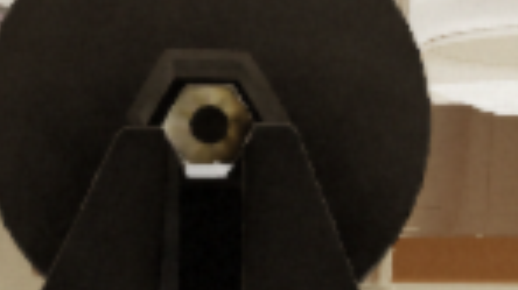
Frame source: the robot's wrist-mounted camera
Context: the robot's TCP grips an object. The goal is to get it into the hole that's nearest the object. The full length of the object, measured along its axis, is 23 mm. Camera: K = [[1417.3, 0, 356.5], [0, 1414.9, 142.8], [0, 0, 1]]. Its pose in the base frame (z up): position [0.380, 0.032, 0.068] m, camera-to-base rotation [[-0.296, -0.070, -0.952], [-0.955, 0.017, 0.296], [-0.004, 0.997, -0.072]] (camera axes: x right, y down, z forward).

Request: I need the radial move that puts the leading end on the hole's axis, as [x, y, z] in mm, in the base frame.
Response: [-0.1, -0.3, -2.6]
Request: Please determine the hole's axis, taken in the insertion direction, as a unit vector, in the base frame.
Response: [-0.91, 0.40, 0.00]
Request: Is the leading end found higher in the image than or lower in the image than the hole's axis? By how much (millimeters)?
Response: Lower, 2.6 mm
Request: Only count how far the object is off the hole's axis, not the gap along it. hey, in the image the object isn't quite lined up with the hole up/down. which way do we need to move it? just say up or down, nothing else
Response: up
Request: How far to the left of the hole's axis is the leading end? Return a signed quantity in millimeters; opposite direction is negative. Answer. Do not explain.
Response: 0.3
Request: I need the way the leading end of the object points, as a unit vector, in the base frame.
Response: [-0.91, 0.41, -0.01]
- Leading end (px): (205, 143)
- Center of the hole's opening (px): (208, 118)
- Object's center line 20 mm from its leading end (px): (208, 127)
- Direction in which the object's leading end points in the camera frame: [-0.12, 0.06, 0.99]
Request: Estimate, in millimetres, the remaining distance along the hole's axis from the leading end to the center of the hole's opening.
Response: Can't tell exactly when looking along the axis: about 0 to 7 mm. A look from the side would settle it.
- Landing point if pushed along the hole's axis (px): (205, 147)
